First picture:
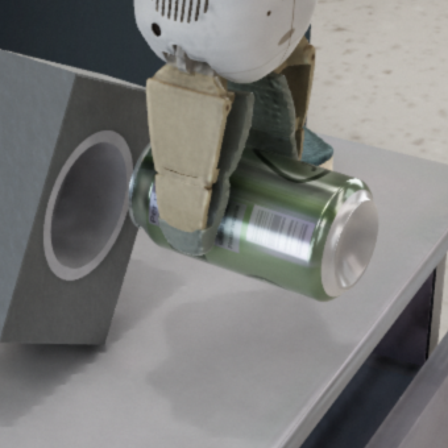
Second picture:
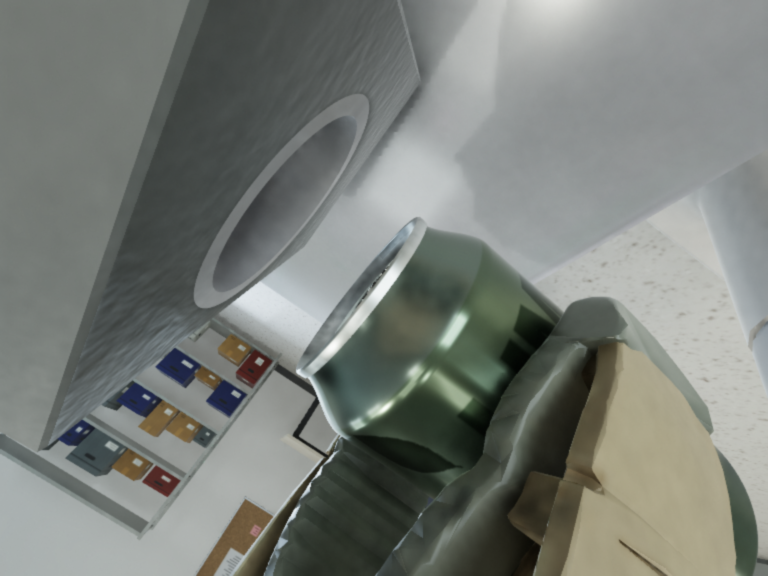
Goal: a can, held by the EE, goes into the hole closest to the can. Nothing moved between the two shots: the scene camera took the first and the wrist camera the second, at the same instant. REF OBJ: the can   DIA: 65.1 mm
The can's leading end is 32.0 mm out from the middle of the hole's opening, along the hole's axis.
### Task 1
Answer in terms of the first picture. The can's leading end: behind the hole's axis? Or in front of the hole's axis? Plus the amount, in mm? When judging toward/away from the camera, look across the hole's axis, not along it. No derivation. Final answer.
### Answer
1.7 mm behind
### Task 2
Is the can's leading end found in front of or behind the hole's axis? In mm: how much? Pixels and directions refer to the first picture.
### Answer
1.7 mm behind
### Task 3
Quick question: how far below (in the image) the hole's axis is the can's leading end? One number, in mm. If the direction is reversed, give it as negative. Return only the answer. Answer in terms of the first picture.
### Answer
-23.8
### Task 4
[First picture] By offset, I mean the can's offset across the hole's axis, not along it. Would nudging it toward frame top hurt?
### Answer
Yes
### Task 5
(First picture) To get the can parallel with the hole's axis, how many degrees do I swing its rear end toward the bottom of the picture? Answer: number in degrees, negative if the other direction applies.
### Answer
0
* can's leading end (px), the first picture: (155, 180)
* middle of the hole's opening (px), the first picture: (89, 205)
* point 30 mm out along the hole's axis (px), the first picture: (136, 221)
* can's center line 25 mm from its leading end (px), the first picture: (195, 193)
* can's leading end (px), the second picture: (356, 290)
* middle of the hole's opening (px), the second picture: (291, 209)
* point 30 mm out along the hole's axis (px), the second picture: (360, 265)
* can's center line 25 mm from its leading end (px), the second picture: (423, 343)
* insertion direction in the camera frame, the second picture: [-0.77, -0.62, -0.16]
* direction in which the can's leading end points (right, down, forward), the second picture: [-0.77, -0.62, -0.15]
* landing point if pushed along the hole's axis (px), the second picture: (260, 215)
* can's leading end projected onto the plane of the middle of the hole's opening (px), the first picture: (105, 164)
